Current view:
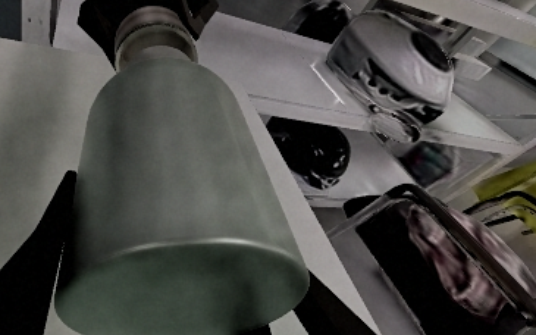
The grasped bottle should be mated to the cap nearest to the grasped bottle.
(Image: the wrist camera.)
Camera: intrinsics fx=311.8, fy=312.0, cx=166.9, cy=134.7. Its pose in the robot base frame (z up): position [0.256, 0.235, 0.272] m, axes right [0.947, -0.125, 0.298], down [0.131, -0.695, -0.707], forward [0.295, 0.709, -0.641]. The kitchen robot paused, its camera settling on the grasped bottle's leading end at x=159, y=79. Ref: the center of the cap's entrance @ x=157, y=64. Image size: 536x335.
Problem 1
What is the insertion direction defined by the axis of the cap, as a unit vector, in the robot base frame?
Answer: [0.00, 1.00, 0.00]
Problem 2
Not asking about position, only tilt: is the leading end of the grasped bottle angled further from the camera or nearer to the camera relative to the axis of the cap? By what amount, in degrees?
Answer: further, 3 deg
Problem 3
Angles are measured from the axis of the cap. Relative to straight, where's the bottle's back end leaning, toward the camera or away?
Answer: It's leaning toward the camera.
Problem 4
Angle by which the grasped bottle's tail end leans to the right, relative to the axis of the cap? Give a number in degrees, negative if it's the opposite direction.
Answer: -3
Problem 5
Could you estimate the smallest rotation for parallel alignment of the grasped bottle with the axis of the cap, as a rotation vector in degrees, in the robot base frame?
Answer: [2, 0, 4]
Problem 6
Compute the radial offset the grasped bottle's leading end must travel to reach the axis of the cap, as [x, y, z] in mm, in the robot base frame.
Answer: [0.1, 0.0, -0.2]
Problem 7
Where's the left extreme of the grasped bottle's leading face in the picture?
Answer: x=124, y=85
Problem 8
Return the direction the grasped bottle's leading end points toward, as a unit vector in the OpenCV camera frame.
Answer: [-0.07, -0.66, 0.75]
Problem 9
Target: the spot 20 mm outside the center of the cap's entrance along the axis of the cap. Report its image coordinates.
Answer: x=160, y=83
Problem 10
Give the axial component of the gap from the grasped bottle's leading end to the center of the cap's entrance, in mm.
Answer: 16.3 mm
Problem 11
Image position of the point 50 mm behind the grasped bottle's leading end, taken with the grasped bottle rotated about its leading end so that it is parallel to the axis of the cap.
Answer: x=171, y=140
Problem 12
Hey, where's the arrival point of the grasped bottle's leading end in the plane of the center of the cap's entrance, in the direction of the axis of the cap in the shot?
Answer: x=157, y=64
